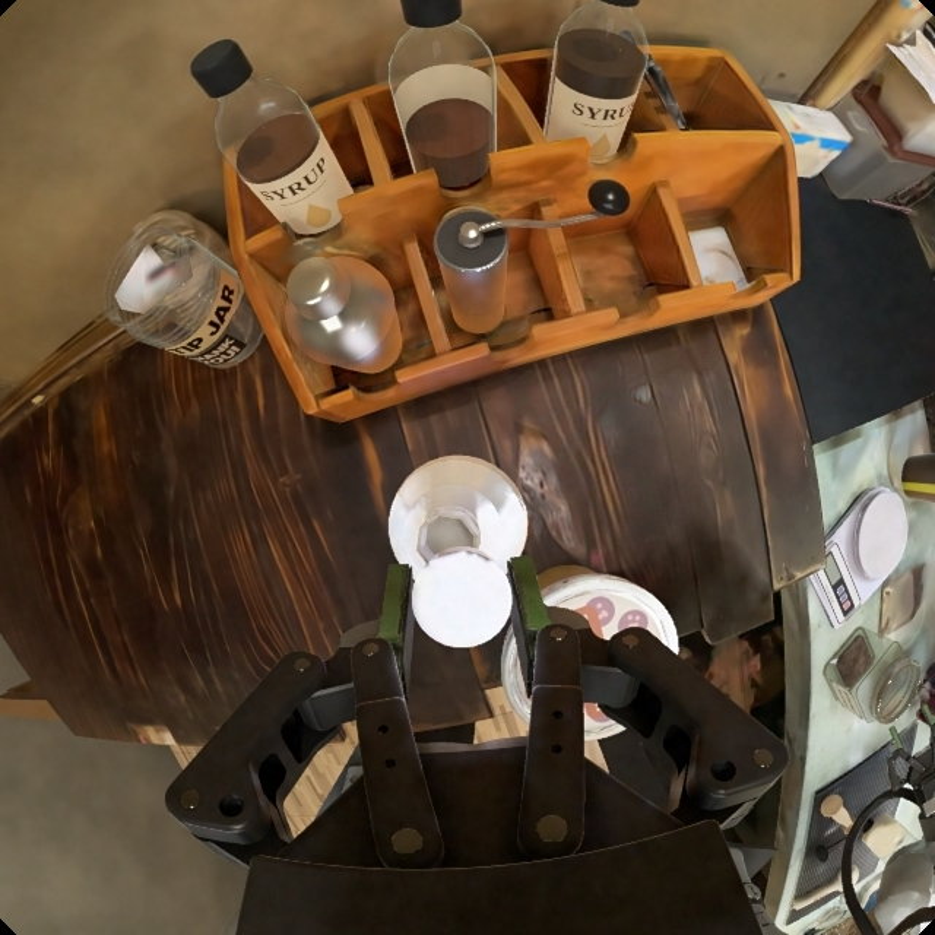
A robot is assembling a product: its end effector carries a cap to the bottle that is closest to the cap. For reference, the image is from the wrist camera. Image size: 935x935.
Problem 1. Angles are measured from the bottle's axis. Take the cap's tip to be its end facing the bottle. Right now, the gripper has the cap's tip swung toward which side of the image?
Left
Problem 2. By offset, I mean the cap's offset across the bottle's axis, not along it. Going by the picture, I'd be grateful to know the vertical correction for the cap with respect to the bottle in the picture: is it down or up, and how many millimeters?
Up, 12.4 mm
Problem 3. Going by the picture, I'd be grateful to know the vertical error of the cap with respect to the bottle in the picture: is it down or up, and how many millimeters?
Down, 12.4 mm
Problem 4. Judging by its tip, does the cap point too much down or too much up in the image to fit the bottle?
down
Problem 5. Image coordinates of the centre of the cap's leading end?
(462, 590)
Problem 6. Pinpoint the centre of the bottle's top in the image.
(446, 543)
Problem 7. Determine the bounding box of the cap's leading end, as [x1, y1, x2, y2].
[417, 546, 506, 633]
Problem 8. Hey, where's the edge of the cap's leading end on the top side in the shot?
(462, 546)
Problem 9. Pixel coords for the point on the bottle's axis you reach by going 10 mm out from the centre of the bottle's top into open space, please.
(444, 547)
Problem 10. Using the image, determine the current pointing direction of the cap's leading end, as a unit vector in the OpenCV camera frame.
[0.00, 0.10, 0.99]
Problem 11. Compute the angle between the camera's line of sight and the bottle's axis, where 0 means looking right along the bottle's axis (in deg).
11.3
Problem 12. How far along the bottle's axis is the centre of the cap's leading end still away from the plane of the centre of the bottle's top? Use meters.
Unclear when looking along the axis: about 0.0170 to 0.0370 m. A look from the side would help.
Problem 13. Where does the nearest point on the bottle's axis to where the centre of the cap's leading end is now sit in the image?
(437, 557)
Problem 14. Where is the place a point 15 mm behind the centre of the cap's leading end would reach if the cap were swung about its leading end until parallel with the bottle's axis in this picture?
(459, 602)
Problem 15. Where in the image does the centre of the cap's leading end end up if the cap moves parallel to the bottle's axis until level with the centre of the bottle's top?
(467, 571)
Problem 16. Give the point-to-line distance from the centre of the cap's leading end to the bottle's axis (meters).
0.0152
